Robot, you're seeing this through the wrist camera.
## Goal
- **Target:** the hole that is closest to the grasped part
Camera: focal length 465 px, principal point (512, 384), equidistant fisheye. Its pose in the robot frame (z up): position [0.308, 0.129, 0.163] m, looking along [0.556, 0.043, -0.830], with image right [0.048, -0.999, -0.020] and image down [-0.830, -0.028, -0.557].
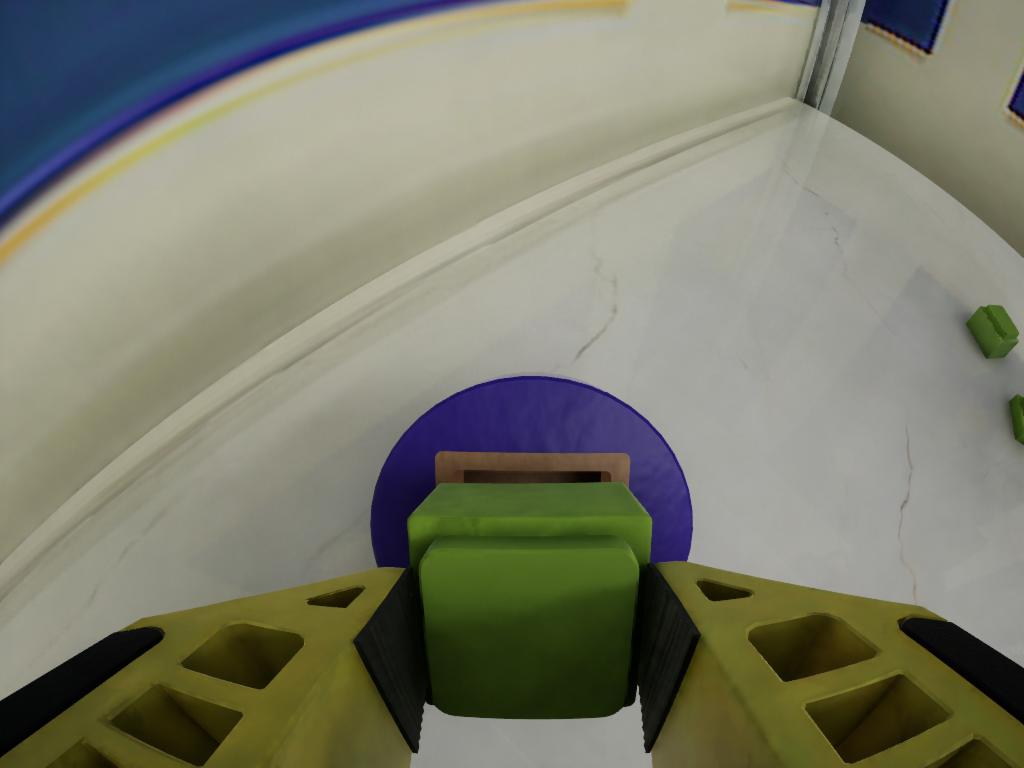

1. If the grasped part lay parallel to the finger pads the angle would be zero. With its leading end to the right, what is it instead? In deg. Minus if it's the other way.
0
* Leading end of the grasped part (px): (531, 570)

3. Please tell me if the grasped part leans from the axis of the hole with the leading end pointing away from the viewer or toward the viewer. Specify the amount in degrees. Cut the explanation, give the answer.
3° away

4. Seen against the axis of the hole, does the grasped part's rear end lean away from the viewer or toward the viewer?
Toward

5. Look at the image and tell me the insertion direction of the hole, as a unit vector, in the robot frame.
[0.61, 0.00, -0.79]
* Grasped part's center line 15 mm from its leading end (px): (529, 611)
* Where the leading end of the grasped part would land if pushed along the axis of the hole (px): (532, 527)
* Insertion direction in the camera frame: [0.05, -0.07, 1.00]

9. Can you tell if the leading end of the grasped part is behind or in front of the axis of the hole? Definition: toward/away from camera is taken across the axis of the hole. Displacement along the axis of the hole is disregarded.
In front
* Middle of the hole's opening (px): (531, 544)
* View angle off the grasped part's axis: 24°
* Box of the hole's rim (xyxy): [453, 469, 611, 607]
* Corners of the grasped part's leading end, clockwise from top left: (436, 482), (626, 481), (617, 643), (446, 643)

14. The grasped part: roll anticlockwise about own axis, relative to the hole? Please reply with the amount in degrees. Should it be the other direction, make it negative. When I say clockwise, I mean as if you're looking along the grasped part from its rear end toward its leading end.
1

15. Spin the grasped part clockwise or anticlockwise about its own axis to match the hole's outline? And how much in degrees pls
1° clockwise

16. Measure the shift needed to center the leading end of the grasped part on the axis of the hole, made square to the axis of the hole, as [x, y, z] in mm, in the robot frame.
[-3.1, 0.0, -2.4]
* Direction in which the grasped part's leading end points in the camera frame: [0.05, -0.02, 1.00]
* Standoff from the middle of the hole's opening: 21 mm
